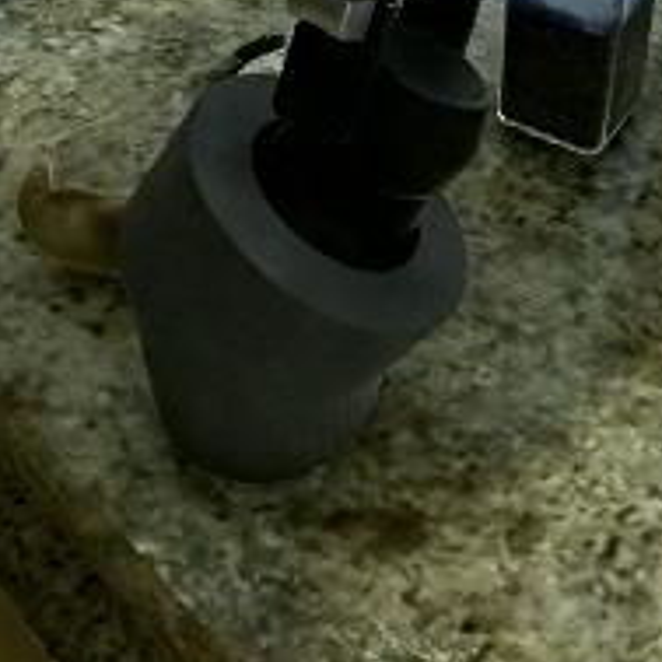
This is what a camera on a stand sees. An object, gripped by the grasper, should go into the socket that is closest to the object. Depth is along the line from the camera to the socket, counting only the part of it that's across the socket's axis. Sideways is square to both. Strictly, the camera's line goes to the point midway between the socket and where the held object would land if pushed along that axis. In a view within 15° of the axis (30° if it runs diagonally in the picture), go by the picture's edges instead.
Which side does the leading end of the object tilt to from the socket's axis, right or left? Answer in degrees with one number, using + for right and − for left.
6
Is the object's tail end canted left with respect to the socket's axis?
yes
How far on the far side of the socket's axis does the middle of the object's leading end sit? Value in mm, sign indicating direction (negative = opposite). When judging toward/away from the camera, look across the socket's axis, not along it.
3
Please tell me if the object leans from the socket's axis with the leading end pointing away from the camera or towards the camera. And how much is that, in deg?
towards, 1°
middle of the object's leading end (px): x=347, y=177
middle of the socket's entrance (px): x=338, y=190
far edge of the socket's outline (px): x=371, y=151
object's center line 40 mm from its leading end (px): x=419, y=64
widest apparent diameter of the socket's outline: 200 px
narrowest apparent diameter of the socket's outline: 111 px
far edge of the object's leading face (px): x=373, y=147
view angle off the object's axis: 60°
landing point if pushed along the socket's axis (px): x=340, y=185
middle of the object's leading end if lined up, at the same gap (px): x=345, y=182
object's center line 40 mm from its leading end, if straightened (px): x=431, y=75
